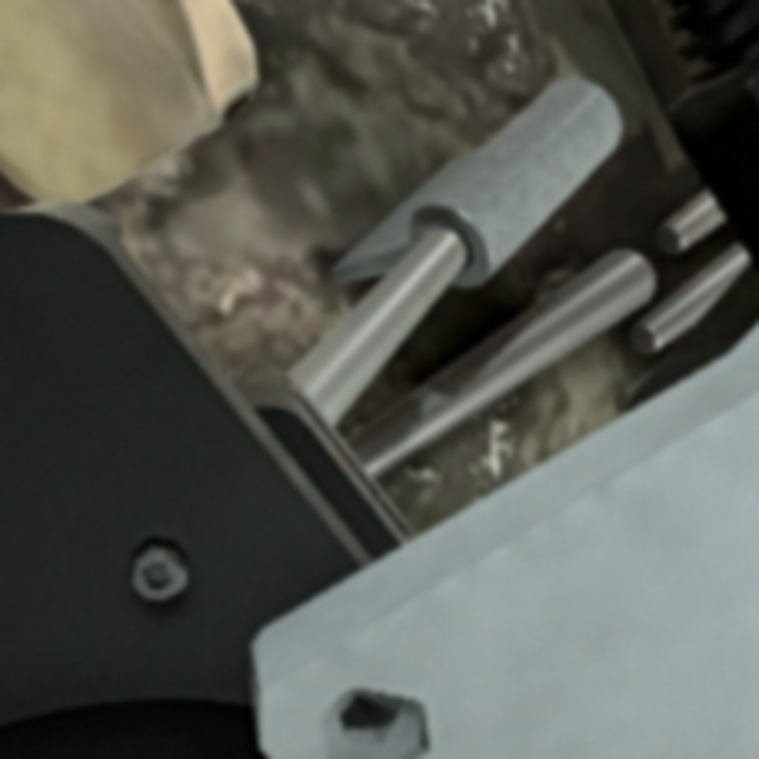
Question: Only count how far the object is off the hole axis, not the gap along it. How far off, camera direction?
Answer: 5.6 mm too close to the camera.
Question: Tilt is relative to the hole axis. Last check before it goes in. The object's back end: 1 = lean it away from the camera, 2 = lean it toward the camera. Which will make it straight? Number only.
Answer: 1
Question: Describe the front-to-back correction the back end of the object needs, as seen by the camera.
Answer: Leaning away from the camera
